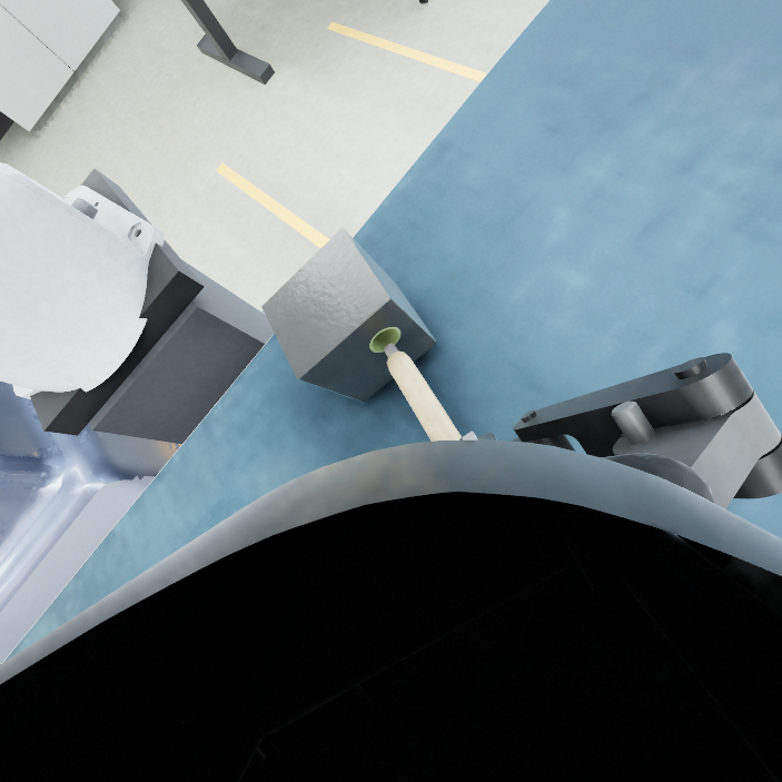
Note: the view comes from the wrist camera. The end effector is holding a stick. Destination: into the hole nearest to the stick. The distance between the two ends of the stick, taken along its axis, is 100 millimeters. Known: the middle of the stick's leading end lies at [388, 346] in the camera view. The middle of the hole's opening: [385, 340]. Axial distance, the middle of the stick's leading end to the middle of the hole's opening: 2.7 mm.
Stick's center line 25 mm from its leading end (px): [412, 384]
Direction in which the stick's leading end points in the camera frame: [-0.50, -0.81, 0.31]
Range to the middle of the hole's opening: 19.0 cm
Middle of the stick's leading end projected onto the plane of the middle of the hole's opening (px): [385, 342]
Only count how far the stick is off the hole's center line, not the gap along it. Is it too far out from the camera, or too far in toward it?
Too far out from the camera, 1.9 mm.
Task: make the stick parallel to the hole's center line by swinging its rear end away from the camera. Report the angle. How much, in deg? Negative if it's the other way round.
-3
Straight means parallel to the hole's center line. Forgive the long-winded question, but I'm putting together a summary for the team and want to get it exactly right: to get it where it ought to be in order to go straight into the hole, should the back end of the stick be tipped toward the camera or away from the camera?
Toward
